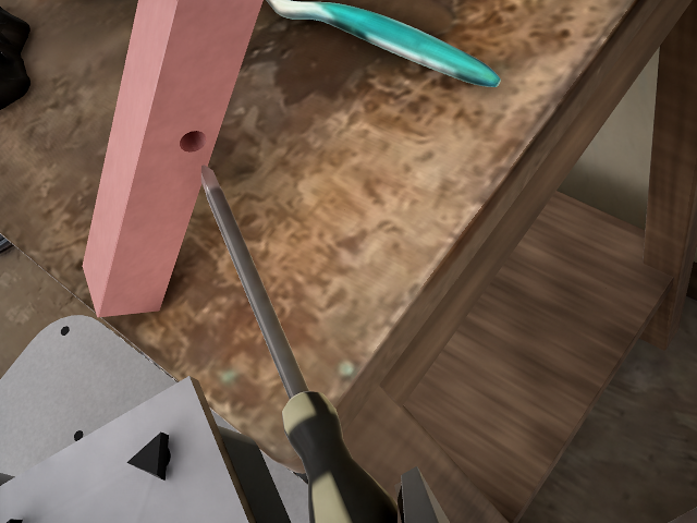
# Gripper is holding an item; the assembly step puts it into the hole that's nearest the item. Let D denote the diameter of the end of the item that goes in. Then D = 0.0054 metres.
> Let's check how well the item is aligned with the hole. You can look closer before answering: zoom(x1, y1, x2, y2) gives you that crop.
zoom(110, 90, 270, 250)
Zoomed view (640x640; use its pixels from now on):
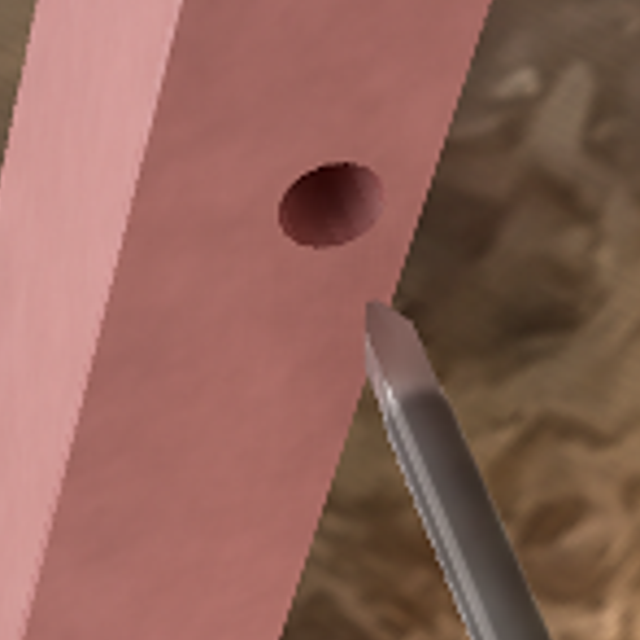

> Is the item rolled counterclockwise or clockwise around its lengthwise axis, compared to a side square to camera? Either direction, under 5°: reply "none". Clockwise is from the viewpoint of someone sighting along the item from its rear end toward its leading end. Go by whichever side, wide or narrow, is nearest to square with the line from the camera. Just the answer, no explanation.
clockwise

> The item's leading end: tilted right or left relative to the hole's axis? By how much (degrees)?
right, 0.9°

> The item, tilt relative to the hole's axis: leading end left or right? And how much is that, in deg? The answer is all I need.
right, 0.9°

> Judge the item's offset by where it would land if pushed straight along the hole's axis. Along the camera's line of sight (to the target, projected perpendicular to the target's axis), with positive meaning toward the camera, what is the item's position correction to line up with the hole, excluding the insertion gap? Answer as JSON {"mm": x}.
{"mm": 3.2}

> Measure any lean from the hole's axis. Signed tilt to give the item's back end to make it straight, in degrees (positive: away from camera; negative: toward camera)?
+4.8°

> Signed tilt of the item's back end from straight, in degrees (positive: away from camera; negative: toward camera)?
-4.8°
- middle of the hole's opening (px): [332, 205]
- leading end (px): [371, 304]
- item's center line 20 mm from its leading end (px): [441, 471]
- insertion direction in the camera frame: [-0.41, -0.75, 0.53]
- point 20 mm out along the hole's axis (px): [409, 378]
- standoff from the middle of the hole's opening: 8.5 mm
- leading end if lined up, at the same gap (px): [364, 277]
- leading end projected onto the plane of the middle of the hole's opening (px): [340, 233]
